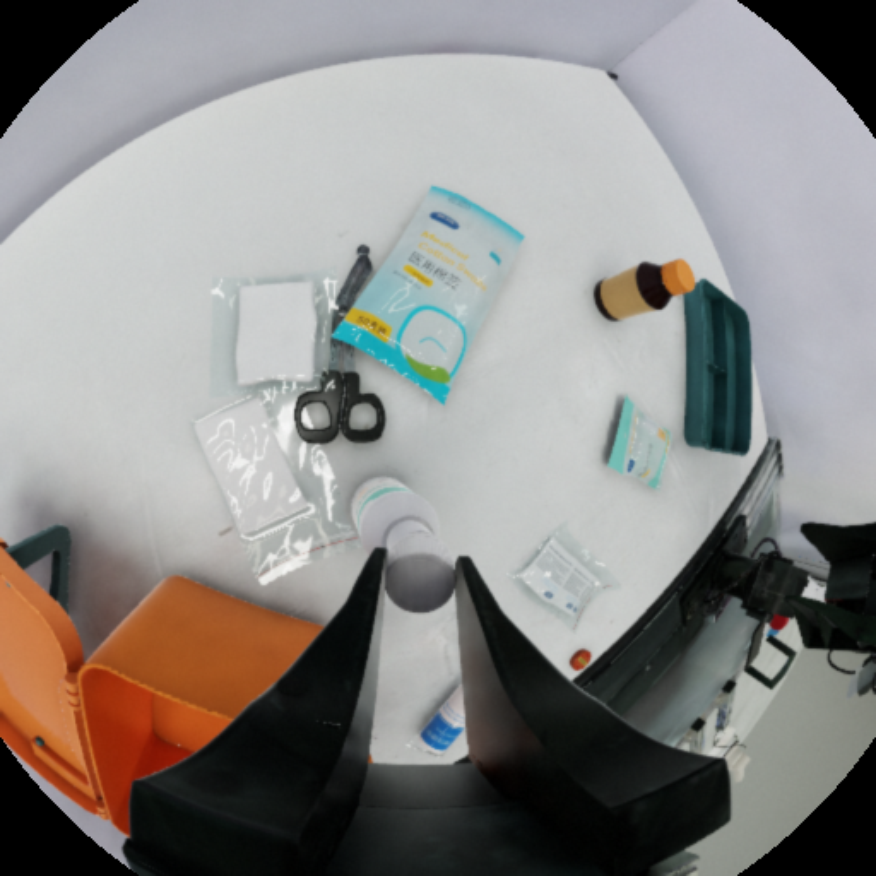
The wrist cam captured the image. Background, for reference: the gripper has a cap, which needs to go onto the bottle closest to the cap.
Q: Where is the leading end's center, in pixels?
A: [419, 563]
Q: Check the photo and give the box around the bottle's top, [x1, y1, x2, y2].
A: [394, 530, 441, 576]
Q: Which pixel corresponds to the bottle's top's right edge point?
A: [441, 551]
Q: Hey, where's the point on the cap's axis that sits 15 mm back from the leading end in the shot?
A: [420, 578]
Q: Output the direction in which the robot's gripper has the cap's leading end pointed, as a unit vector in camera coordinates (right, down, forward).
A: [-0.07, -0.07, 1.00]
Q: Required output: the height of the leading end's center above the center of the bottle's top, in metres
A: 0.0149
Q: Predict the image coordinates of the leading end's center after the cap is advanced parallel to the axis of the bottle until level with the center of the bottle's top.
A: [410, 551]
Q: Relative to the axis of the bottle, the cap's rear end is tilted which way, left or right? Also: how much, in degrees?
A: 15 degrees left
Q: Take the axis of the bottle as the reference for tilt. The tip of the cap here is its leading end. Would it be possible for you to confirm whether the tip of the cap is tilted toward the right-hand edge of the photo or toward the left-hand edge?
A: It is tilted toward the right-hand edge.
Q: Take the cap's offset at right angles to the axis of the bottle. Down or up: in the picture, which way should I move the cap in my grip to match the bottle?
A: down
